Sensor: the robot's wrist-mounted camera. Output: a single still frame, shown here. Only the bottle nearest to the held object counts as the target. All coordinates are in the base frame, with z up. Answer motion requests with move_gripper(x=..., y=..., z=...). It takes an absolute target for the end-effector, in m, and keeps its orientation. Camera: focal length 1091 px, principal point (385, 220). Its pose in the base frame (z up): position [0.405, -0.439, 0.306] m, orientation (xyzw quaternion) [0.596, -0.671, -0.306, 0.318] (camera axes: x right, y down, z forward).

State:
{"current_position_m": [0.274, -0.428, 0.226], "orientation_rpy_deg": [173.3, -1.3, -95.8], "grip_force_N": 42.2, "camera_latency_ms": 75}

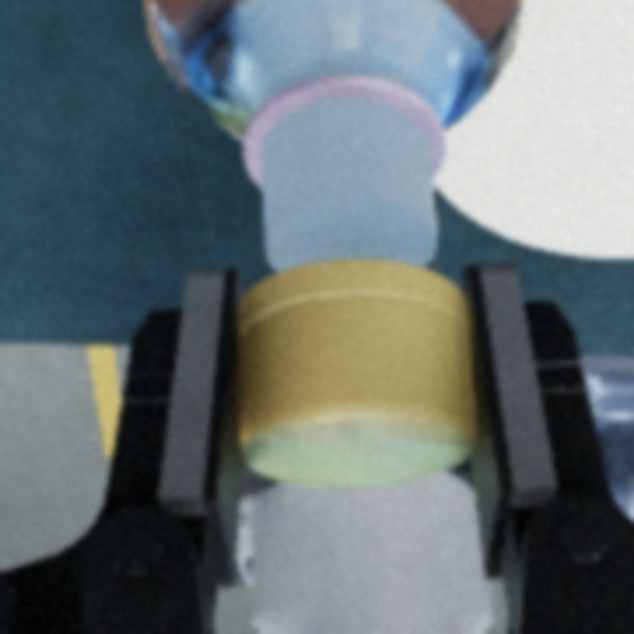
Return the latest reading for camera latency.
75 ms
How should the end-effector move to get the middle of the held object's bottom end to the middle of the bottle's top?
move_gripper(x=0.265, y=-0.428, z=0.208)
